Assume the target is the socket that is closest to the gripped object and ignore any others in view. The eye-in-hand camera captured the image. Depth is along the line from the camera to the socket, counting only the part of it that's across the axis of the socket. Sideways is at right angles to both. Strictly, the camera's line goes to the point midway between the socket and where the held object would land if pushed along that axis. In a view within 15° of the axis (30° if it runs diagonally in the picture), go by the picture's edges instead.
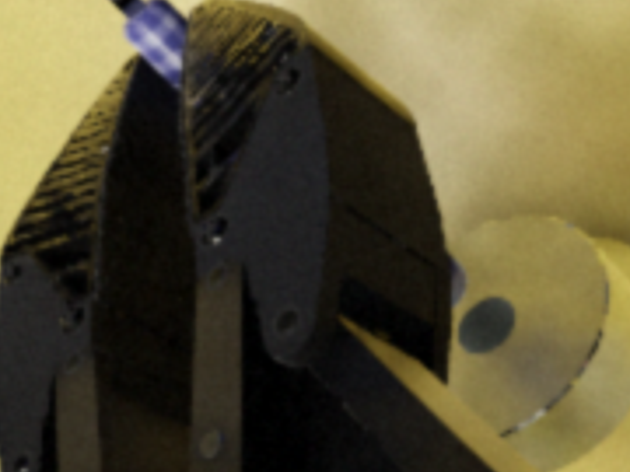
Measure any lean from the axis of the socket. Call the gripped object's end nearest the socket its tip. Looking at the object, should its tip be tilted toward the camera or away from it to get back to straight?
away

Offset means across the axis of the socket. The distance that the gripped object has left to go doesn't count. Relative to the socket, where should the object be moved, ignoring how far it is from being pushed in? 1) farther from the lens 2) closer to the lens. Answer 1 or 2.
2
